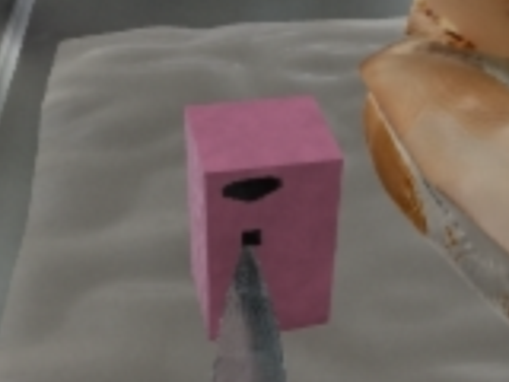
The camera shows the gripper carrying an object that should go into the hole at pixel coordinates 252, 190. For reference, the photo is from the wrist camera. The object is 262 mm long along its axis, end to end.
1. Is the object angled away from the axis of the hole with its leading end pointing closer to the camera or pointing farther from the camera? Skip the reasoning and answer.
Farther
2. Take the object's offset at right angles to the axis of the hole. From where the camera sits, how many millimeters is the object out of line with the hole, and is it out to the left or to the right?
5.9 mm, to the left
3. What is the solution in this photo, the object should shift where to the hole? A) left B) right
B
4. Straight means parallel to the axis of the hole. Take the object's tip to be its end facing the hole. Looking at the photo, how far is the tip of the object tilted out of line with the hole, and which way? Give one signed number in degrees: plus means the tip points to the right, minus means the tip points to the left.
9°
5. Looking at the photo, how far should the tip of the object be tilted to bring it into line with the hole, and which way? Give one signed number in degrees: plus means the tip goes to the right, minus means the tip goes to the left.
-9°
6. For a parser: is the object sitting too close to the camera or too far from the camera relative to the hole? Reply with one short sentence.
It is too far from the camera.
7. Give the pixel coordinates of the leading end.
(247,248)
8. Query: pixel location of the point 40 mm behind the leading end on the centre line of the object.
(249,355)
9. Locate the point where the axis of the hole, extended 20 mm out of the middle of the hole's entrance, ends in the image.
(268,236)
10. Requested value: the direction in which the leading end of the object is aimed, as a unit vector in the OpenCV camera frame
[-0.04, -0.64, 0.76]
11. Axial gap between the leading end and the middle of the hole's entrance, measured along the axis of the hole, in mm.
18.5 mm
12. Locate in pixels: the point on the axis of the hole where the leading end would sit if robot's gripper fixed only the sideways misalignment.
(267,233)
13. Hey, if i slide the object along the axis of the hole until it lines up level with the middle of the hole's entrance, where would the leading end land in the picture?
(233,205)
